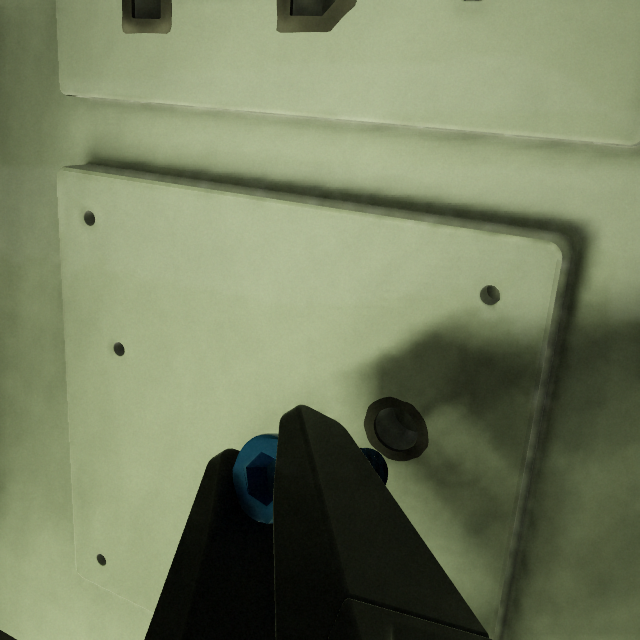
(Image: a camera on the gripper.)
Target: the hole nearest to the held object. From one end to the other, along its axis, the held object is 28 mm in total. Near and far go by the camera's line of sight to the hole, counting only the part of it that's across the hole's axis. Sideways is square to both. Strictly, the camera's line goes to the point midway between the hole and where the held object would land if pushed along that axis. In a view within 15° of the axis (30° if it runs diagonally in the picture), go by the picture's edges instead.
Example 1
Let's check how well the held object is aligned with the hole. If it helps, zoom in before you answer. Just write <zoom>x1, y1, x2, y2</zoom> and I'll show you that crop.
<zoom>300, 360, 440, 500</zoom>
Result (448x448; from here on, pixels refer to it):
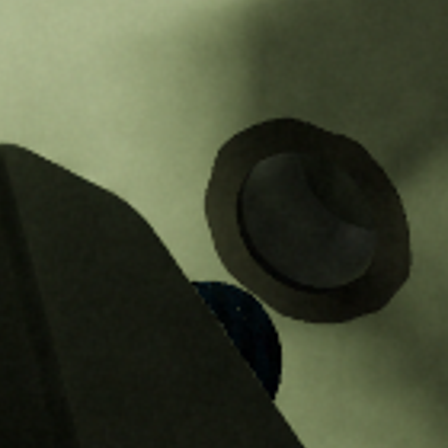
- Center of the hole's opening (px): (305, 223)
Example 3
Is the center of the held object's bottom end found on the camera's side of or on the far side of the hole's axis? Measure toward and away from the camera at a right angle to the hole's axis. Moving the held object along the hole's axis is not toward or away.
Far side
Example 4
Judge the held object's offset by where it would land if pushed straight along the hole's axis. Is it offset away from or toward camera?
Away
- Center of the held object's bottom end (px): (221, 356)
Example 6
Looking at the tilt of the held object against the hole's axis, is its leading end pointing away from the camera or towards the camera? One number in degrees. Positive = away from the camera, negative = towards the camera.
10
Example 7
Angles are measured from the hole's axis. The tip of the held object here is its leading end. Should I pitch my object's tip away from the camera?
No.
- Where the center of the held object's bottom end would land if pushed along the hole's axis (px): (284, 291)
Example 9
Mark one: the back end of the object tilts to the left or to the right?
left
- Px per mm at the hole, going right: 17.4
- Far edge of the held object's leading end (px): (172, 400)
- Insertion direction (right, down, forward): [0.47, -0.24, 0.85]
